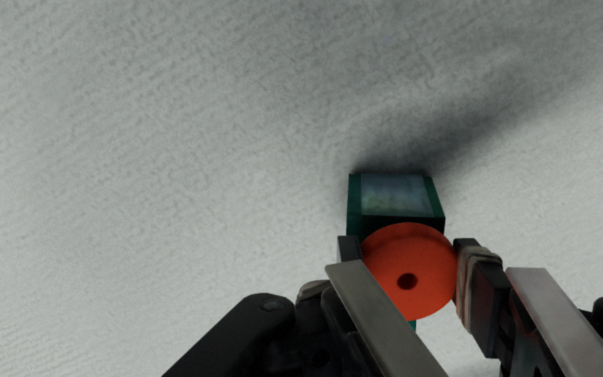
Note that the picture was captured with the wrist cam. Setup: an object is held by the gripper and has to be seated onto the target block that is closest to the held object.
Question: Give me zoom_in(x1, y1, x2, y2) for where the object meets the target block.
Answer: zoom_in(310, 140, 500, 330)
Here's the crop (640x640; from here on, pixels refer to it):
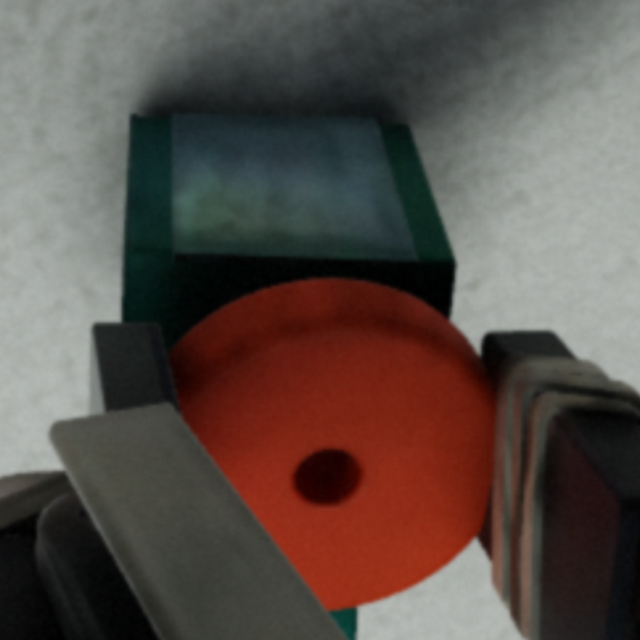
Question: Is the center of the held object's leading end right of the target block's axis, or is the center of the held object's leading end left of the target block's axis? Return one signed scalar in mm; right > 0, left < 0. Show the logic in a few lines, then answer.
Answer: Leading end at [310, 422], target block at [283, 362]
Gap along the axis ≈ 10.1 mm
Pushed straight on, it lands at [303, 371]
Its miss has a component of 19.1 px right
Scale that way ≈ 9.34 px/mm
Offset = 19.1 / 9.34 = 2.0 mm
Answer: 2.0
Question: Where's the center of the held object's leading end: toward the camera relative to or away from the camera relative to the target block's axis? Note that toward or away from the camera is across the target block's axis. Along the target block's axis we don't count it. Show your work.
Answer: Leading end at [310, 422], target block at [283, 362]
Gap along the axis ≈ 10.1 mm
Pushed straight on, it lands at [303, 371]
Its miss has a component of 10.9 px away from the camera
Scale that way ≈ 7.96 px/mm
Offset = 10.9 / 7.96 = 1.4 mm
Answer: away
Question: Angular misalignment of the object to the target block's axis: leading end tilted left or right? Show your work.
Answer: Leading end at [310, 422]
10 mm back along its center line: [330, 483]
If it were straight, that would be at [318, 478]
The difference has a component of 11.2 px right
At about 10.4 px/mm, that's 11.2 / 10.4 = 1.1 mm
Its tail end leans asin(1.1 / 10) = 6° that way, so its leading end points left
Answer: left
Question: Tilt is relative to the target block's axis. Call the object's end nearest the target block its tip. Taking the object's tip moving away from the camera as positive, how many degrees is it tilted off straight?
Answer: -4°
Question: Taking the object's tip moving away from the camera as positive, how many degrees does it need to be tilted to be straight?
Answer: 4°
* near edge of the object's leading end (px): [293, 275]
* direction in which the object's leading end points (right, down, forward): [-0.01, -0.46, 0.89]
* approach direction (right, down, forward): [0.11, -0.41, 0.91]
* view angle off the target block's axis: 31°
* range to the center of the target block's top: 18.5 cm
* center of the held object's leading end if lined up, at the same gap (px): [289, 413]
